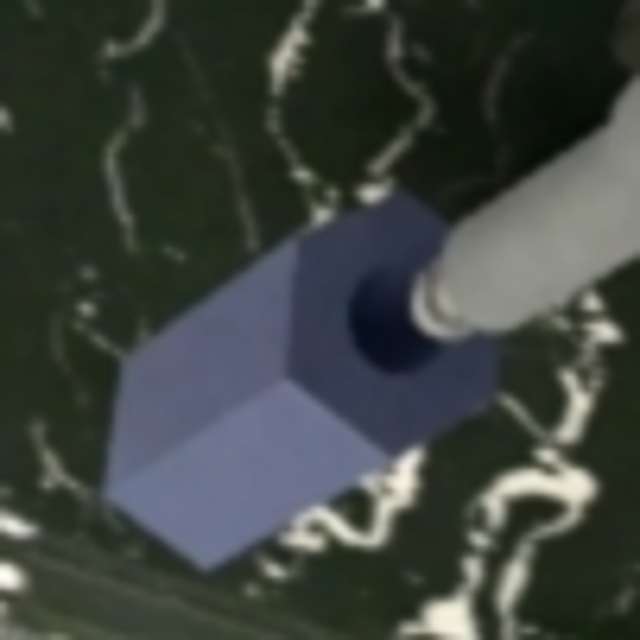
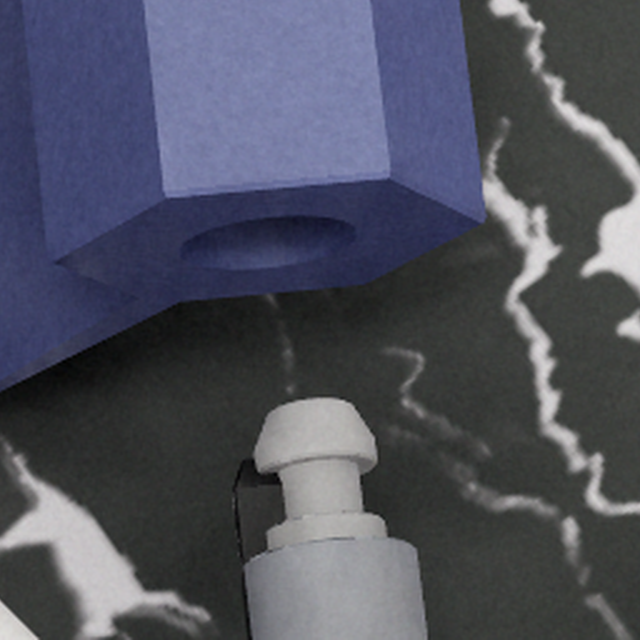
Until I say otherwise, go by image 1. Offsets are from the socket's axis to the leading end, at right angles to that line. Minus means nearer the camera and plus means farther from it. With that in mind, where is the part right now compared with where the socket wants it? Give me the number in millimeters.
-6.8 mm
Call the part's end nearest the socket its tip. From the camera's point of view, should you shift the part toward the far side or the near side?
The far side
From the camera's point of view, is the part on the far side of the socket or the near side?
The near side
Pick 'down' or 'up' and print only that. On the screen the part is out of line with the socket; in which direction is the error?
down
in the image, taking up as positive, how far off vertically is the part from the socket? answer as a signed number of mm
-1.6 mm
